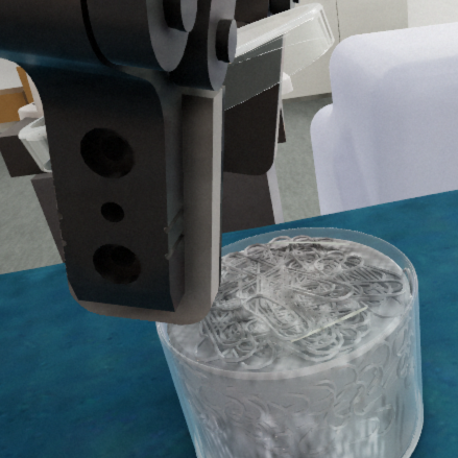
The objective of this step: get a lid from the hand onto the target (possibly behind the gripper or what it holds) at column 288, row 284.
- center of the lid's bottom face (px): (192, 98)
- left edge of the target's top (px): (153, 312)
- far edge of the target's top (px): (272, 229)
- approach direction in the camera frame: [0.09, 0.88, 0.47]
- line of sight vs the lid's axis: 83°
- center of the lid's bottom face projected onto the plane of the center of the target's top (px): (233, 281)
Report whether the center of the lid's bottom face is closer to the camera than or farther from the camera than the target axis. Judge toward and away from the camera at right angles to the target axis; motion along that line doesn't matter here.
farther
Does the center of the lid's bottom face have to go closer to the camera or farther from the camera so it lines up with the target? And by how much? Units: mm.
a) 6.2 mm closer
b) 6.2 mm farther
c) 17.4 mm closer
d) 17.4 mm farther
a
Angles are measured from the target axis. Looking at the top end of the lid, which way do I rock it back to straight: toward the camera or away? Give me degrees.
Toward the camera, 4°
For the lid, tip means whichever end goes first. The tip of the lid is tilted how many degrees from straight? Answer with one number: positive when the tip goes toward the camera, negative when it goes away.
+4°
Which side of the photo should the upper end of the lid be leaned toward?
The right.
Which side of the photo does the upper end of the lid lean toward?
The left.
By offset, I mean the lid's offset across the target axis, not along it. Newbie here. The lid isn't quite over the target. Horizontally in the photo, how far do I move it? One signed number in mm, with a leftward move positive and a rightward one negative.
-11.8 mm
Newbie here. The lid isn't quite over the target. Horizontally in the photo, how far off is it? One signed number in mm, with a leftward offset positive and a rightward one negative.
+11.8 mm
